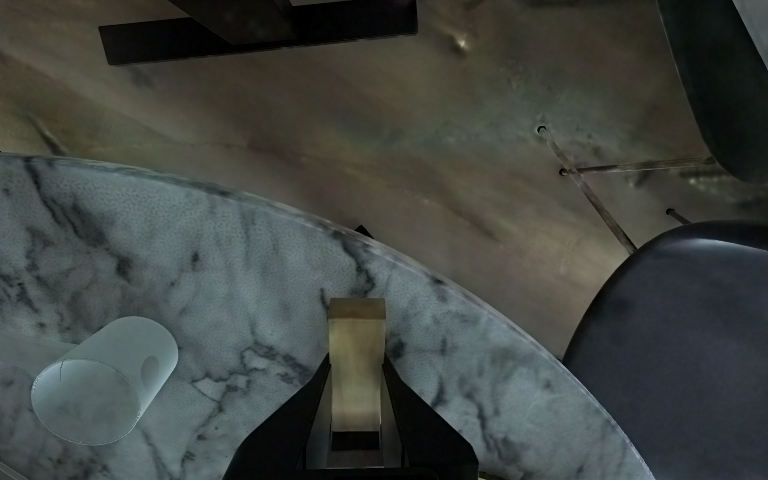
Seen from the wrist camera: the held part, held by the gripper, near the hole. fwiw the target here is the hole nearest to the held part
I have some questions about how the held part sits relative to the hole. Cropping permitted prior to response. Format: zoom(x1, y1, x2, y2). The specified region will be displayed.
zoom(270, 250, 500, 480)
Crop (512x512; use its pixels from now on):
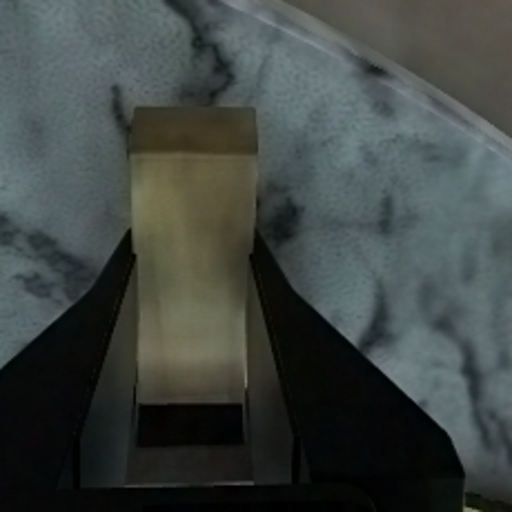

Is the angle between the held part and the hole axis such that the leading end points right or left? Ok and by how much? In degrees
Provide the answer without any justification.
1° left

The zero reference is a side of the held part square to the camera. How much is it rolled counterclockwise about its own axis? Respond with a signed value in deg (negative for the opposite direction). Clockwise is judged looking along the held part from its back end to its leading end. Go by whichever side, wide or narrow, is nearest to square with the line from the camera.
-1

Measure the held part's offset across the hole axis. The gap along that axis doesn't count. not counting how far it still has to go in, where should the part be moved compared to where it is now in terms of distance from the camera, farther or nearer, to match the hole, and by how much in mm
nearer, 5.8 mm

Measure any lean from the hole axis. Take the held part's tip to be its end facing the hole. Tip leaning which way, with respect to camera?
Toward the camera.

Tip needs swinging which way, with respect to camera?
Away from the camera.
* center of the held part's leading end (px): (192, 377)
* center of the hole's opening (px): (190, 411)
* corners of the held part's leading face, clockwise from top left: (143, 352), (244, 351), (245, 405), (138, 405)
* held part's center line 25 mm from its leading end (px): (193, 305)
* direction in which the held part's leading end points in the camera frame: [-0.04, 0.87, 0.50]
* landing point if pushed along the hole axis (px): (193, 386)
